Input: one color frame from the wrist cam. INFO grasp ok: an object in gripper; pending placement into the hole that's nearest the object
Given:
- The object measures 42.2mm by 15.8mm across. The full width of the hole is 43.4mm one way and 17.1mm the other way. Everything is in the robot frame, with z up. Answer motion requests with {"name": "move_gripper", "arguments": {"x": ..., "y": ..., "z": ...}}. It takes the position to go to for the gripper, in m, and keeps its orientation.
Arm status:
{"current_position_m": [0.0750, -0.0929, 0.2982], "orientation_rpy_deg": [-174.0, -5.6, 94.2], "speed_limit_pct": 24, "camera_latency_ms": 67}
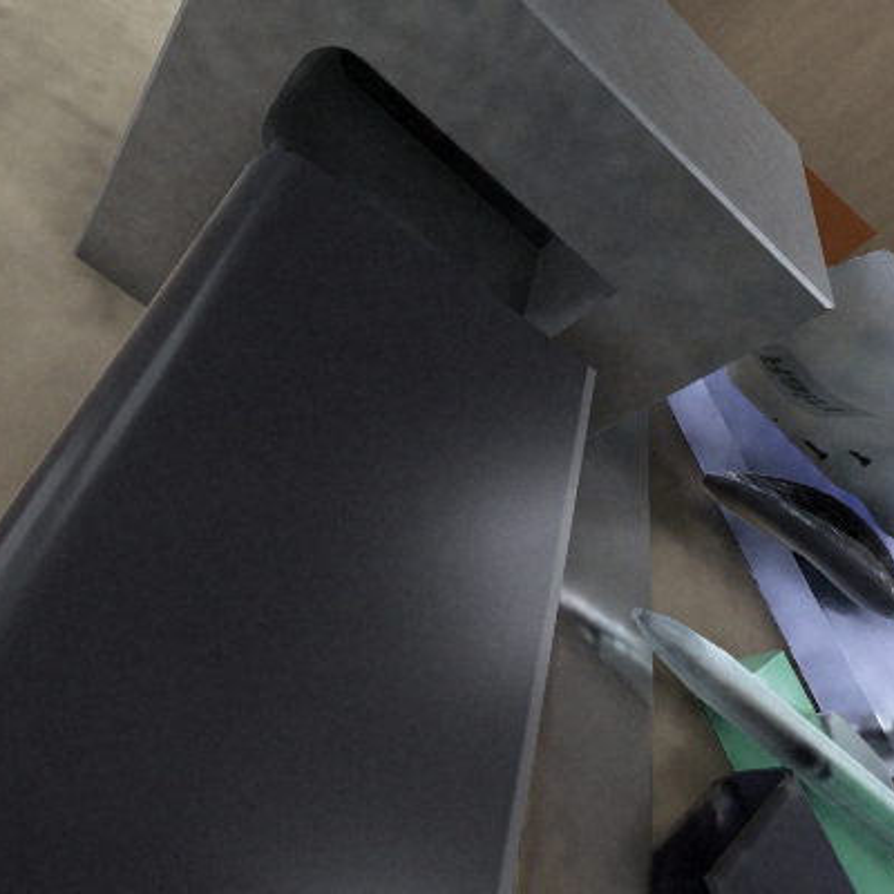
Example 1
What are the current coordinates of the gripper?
[0.0750, -0.0929, 0.2982]
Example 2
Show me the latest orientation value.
[-174.0, -5.6, 94.2]
